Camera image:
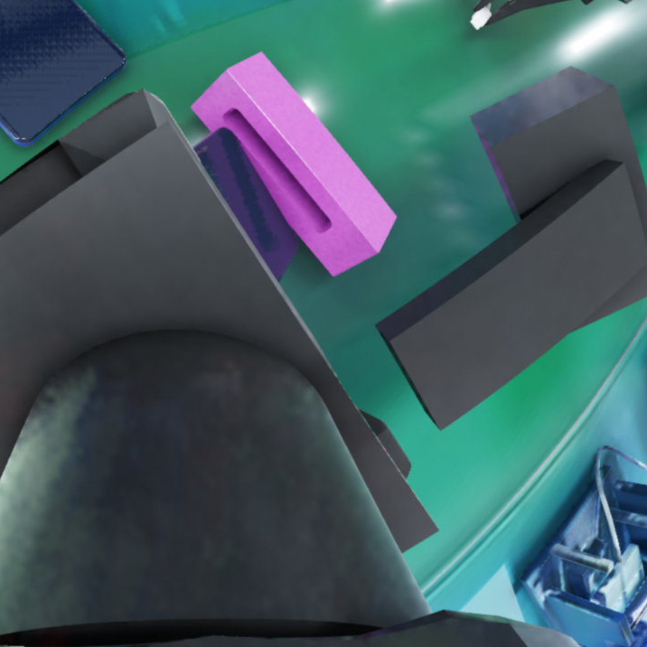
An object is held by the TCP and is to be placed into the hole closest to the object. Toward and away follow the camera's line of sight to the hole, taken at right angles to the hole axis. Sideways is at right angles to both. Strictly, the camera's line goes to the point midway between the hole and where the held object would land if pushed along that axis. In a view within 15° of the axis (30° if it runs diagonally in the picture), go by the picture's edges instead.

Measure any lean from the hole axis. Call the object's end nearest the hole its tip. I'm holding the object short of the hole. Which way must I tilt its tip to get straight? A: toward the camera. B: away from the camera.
A
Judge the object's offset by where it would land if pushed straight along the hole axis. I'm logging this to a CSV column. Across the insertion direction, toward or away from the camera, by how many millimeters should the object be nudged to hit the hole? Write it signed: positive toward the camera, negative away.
14.1
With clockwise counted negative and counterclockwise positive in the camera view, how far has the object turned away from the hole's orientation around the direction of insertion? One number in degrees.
-12°
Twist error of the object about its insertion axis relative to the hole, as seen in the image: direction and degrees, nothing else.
clockwise 12°
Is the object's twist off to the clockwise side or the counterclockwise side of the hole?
clockwise
